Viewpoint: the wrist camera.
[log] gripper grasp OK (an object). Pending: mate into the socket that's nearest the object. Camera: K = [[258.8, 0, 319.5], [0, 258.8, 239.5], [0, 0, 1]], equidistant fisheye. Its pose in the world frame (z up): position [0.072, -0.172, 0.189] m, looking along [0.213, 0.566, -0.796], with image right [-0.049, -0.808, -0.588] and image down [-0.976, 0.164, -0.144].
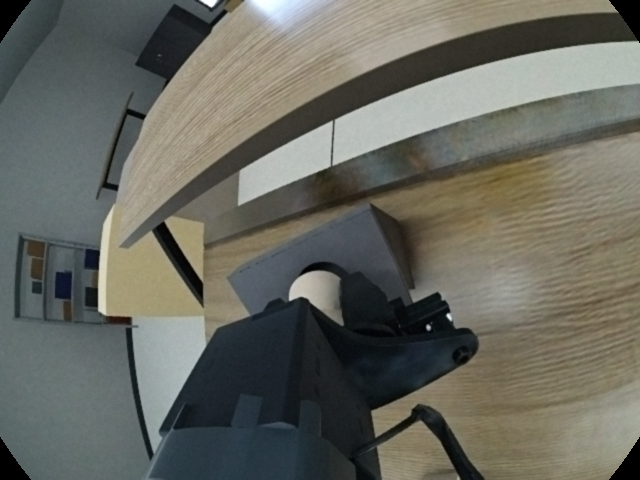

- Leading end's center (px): (318, 294)
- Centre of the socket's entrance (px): (324, 288)
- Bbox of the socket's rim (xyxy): [296, 261, 352, 311]
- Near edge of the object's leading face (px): (325, 270)
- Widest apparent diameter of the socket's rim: 57 px
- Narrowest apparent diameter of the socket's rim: 50 px
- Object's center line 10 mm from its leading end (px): (318, 305)
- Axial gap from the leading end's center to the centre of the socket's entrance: 11.6 mm
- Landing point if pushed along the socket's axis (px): (321, 285)
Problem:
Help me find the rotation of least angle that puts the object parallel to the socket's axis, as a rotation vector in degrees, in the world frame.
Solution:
[-9, 9, -1]
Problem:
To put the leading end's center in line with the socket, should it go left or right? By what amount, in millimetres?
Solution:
Right, 2.3 mm
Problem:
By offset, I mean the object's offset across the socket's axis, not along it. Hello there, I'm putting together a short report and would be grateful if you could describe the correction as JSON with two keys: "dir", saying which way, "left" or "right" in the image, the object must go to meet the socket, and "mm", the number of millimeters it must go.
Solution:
{"dir": "right", "mm": 2.3}
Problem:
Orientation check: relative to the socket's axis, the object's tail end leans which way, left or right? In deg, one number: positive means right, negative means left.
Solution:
+12
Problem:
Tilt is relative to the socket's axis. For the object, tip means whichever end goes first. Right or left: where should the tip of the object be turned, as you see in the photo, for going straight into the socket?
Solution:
right
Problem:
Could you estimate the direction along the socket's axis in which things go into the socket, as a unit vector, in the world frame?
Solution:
[0.46, 0.38, -0.80]
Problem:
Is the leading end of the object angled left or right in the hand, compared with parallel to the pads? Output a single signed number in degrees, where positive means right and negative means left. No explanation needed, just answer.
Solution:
0
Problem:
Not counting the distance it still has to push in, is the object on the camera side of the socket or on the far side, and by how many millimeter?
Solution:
On the camera side, 1.3 mm.
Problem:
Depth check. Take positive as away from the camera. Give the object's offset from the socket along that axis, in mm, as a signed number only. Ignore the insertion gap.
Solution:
-1.3
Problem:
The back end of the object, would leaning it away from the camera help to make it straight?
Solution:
No
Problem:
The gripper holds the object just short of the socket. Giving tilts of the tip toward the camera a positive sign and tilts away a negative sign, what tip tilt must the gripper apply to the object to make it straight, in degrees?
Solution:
-4°
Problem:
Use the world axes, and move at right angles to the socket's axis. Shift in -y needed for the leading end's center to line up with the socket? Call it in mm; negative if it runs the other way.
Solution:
+1.1
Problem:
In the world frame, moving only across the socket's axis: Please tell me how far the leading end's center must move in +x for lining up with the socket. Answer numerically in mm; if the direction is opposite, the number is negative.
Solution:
-1.8
